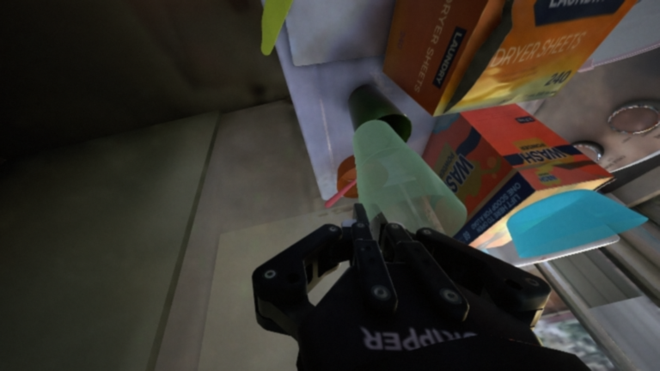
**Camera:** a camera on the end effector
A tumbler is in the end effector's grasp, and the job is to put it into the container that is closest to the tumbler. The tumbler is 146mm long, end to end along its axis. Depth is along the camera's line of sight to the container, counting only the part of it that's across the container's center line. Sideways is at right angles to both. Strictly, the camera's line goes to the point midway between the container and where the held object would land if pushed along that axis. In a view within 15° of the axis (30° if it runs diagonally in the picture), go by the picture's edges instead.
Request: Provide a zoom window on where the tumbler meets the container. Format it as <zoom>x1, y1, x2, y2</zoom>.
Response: <zoom>230, 40, 470, 280</zoom>
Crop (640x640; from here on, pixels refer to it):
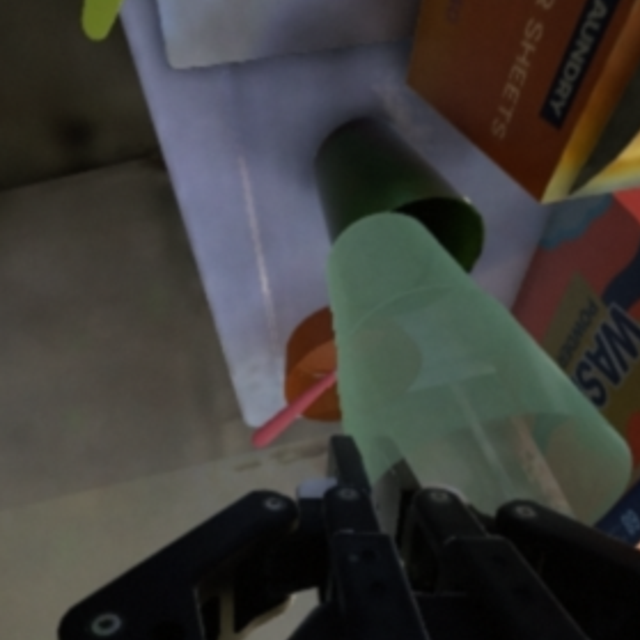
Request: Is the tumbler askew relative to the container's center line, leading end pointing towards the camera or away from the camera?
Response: Away
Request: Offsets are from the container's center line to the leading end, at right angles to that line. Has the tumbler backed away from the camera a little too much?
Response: No
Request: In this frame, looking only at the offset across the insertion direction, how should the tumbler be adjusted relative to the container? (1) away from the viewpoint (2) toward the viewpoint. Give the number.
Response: 1
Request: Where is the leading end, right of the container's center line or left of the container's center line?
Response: Left
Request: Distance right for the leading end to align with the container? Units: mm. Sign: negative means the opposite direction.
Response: 14.6
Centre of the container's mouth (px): (412, 261)
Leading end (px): (378, 261)
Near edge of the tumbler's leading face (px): (355, 220)
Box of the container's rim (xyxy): [343, 197, 483, 313]
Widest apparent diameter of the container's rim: 151 px
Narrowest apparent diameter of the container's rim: 100 px
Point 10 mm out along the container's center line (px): (418, 274)
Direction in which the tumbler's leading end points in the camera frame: [-0.07, -0.67, 0.74]
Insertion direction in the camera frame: [-0.18, -0.78, 0.60]
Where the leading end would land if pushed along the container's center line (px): (373, 252)
